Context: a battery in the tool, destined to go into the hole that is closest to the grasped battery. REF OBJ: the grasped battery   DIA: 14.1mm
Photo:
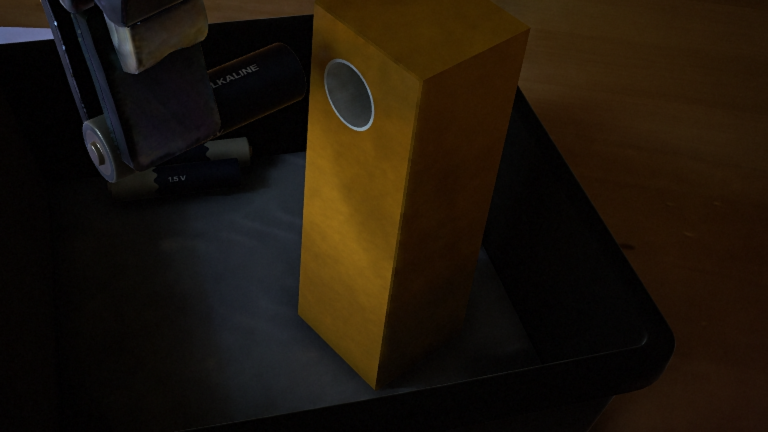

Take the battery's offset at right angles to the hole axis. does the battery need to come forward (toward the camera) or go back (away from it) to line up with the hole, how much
forward, 5 mm

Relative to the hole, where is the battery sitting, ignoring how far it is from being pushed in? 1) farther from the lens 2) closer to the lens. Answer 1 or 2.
1

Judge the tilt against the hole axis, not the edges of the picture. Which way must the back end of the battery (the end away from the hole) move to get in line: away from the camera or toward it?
Toward it

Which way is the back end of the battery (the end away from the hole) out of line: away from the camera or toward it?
Away from the camera

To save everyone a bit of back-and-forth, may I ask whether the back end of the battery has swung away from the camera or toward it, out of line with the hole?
Away

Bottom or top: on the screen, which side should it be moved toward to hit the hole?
bottom

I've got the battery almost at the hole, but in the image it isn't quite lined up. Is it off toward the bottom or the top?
top

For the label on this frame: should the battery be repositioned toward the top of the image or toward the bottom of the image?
Bottom
